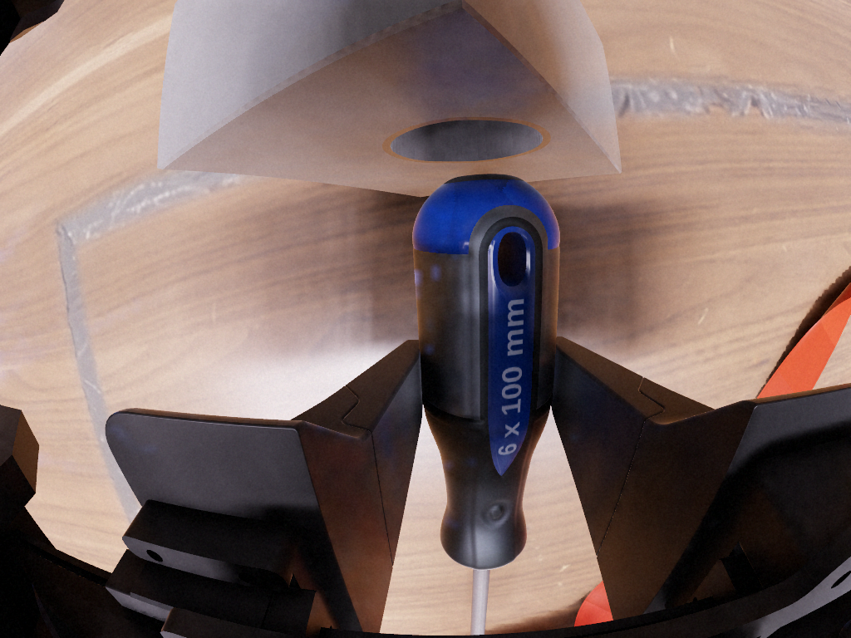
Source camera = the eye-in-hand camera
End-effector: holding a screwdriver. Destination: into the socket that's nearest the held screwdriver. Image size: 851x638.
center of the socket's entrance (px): (466, 144)
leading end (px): (484, 174)
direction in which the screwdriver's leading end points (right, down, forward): [-0.05, -0.96, -0.29]
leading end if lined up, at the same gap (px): (469, 174)
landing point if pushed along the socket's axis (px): (482, 143)
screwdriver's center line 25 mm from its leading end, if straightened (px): (490, 283)

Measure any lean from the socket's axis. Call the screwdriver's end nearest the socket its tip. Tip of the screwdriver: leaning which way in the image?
Right

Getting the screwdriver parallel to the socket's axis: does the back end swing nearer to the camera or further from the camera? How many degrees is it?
nearer, 9 degrees

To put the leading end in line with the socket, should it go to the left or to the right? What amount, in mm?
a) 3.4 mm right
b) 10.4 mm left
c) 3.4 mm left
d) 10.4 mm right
c

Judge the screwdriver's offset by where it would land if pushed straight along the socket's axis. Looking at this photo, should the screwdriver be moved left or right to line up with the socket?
It should be moved left.
